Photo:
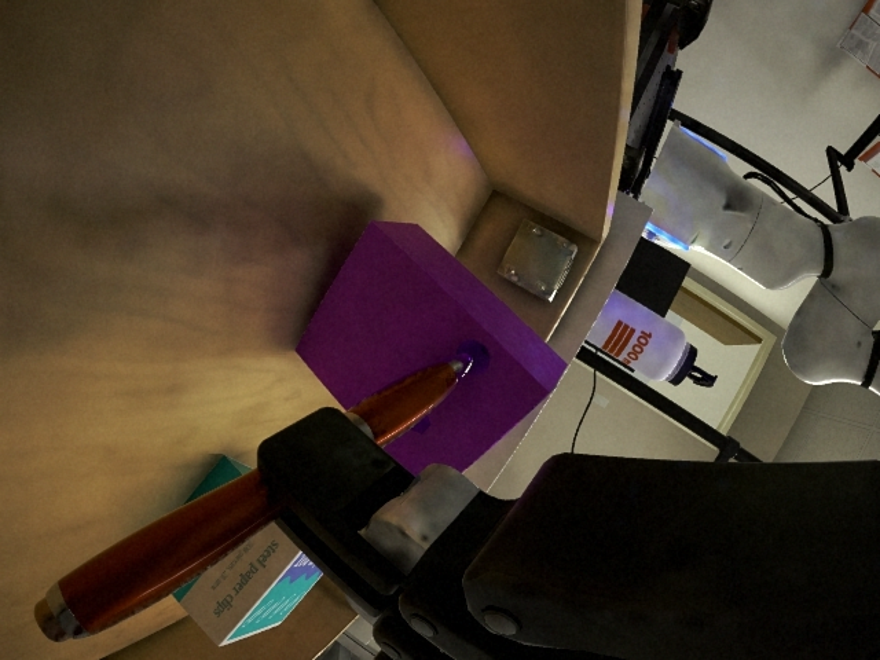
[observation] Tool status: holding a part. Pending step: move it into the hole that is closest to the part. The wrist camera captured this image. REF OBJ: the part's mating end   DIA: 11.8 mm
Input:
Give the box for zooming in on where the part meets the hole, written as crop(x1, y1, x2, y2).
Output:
crop(350, 280, 490, 420)
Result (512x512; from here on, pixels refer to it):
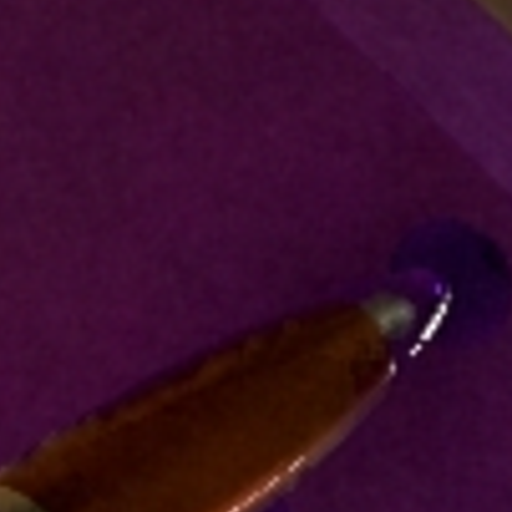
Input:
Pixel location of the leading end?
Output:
(434, 289)
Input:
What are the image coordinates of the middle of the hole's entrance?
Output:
(449, 284)
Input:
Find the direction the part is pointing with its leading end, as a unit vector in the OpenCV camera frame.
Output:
[0.55, -0.28, 0.78]
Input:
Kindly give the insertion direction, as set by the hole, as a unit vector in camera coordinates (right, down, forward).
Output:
[0.45, -0.18, 0.88]
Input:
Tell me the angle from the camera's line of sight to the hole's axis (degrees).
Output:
27
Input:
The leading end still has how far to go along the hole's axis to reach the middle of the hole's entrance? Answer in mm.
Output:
2 mm
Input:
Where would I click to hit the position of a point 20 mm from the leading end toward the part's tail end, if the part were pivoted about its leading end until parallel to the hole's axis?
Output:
(336, 351)
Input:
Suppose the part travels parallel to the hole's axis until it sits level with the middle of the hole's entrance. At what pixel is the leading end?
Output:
(442, 284)
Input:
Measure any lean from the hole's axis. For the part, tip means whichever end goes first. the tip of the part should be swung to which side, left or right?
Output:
left
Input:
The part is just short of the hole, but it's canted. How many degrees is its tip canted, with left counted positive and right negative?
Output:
-7°
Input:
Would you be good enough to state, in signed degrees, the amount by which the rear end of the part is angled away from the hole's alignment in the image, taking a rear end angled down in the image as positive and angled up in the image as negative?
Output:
+7°
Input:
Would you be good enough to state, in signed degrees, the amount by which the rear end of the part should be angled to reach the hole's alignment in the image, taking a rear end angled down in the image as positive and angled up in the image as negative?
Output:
-7°
